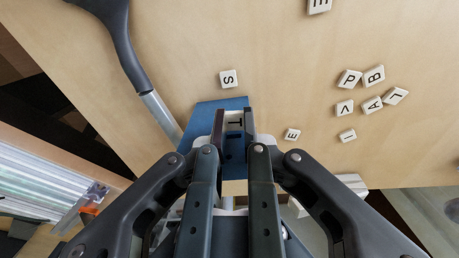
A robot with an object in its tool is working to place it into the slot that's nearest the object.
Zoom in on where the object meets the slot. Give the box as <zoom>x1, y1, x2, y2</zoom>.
<zoom>190, 70, 290, 170</zoom>
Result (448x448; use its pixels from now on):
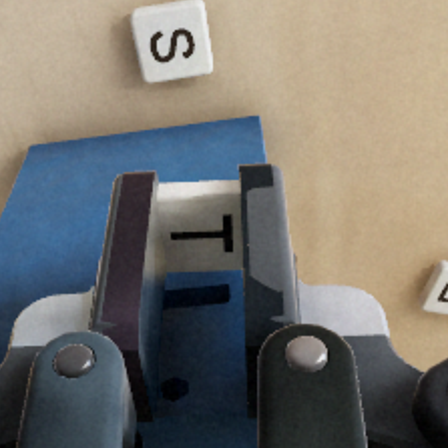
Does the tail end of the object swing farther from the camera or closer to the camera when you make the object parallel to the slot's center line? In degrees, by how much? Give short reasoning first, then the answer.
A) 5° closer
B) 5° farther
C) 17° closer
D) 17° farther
If it were straight, the object would be seen about 52° from end-on
It's seen about 47° from end-on
Its tail end leans 52 - 47 = 5° closer to the camera, so its leading end points farther from the camera
So: B
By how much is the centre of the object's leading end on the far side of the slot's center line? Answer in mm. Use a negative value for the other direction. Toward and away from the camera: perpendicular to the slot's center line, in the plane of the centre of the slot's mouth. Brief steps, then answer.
Leading end at (204, 266), slot at (177, 298)
Gap along the axis ≈ 4.5 mm
Pushed straight in, it lands at (207, 283)
Its miss has a component of 9.0 px farther from the camera
Scale that way ≈ 3.22 px/mm
Offset = 9.0 / 3.22 = 2.8 mm
So: 2.8
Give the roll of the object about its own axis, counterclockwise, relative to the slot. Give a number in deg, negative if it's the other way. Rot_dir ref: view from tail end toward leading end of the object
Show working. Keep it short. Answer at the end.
Across its leading end, its midline runs from (156, 267) to (252, 264)
Matched to the slot, that would run from (156, 268) to (252, 263)
So it's rolled about 1° clockwise
So: -1
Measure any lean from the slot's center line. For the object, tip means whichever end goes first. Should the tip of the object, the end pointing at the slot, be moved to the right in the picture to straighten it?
Yes
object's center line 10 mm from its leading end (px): (201, 226)
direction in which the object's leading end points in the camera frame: [0.08, 0.73, 0.68]
